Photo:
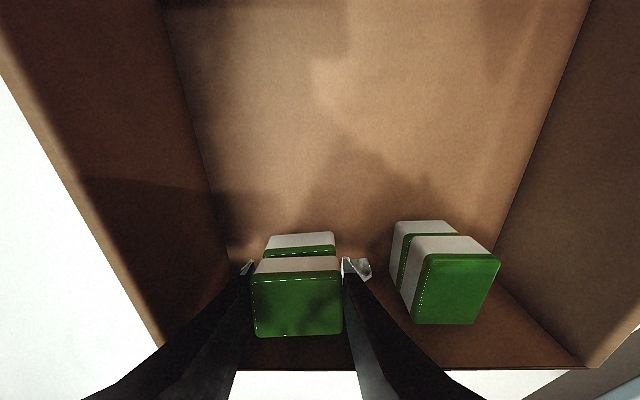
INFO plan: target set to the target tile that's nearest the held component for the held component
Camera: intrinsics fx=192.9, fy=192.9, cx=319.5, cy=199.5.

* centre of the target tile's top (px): (301, 274)
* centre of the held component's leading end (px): (300, 281)
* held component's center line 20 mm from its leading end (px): (297, 306)
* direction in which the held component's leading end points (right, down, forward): [-0.02, -0.20, 0.98]
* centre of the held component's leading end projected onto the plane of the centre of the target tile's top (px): (301, 273)
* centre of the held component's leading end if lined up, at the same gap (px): (300, 281)
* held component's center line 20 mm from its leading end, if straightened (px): (296, 313)
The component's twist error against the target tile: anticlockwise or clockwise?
The twist error is clockwise.
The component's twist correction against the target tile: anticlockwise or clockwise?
The twist correction is anticlockwise.
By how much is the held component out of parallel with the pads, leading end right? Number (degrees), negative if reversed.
0
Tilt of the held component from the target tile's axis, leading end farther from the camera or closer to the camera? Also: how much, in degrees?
farther, 12°
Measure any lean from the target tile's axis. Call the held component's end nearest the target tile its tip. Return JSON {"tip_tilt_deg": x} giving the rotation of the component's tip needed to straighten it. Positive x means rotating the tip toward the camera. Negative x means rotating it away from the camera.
{"tip_tilt_deg": 12}
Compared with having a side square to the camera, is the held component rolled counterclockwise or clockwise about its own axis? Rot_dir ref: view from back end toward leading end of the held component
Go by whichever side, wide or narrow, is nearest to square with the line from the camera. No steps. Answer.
counterclockwise
